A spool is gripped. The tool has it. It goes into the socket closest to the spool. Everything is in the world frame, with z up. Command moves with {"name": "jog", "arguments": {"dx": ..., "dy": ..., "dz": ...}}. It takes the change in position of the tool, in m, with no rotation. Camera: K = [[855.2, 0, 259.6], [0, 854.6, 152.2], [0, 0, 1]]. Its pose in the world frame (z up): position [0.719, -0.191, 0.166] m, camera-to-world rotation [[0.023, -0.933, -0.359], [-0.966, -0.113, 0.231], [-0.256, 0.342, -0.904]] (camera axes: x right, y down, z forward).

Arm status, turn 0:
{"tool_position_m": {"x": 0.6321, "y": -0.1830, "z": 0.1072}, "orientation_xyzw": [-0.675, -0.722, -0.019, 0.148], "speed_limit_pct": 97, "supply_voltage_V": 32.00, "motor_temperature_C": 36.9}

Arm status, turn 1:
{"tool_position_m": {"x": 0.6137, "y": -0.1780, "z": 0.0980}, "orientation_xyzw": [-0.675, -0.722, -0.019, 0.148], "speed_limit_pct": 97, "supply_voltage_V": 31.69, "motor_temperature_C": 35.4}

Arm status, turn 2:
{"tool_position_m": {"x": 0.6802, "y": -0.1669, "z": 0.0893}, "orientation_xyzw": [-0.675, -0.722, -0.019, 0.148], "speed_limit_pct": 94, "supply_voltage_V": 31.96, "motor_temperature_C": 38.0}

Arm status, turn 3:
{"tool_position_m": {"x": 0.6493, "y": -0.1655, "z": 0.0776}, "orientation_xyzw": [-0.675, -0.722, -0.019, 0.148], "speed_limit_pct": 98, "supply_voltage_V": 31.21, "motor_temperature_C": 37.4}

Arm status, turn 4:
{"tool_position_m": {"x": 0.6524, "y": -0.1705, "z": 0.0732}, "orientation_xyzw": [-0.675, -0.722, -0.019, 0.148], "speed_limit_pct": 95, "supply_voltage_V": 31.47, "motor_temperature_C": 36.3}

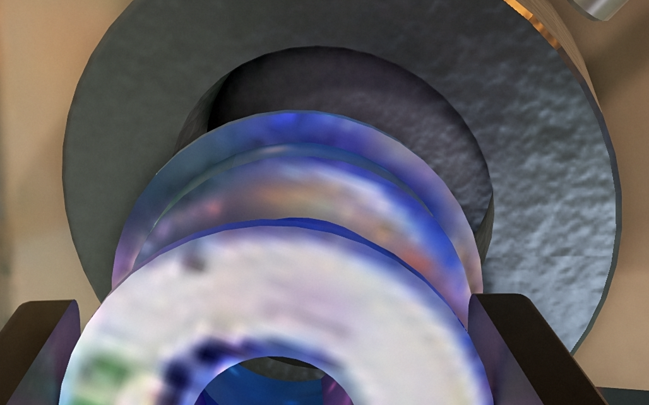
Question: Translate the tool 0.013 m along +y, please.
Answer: {"name": "jog", "arguments": {"dx": 0.0000, "dy": 0.0130, "dz": 0.0000}}
